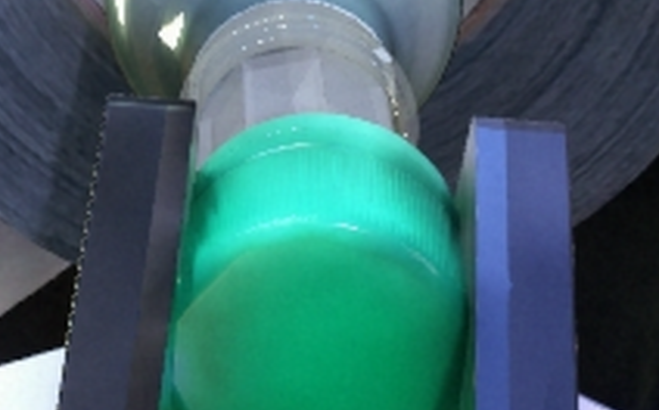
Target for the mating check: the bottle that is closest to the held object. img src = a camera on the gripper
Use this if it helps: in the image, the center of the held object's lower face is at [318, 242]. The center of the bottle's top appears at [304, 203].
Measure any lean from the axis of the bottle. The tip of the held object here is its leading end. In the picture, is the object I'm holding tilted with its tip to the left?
No
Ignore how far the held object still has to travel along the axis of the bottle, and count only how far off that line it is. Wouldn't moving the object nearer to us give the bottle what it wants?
No
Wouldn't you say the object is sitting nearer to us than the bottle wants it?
Yes
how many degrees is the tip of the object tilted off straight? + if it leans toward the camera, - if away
+3°
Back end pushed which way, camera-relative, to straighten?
Toward the camera.
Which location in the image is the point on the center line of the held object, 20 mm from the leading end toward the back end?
[316, 362]
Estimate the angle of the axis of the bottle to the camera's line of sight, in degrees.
24°
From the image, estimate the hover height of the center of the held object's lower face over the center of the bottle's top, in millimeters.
13.3 mm
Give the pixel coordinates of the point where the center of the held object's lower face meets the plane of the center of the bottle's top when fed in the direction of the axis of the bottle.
[310, 183]
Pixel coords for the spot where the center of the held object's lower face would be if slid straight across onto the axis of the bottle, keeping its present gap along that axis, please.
[311, 263]
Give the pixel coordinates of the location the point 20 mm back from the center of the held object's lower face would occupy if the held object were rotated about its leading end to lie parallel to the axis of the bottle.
[331, 350]
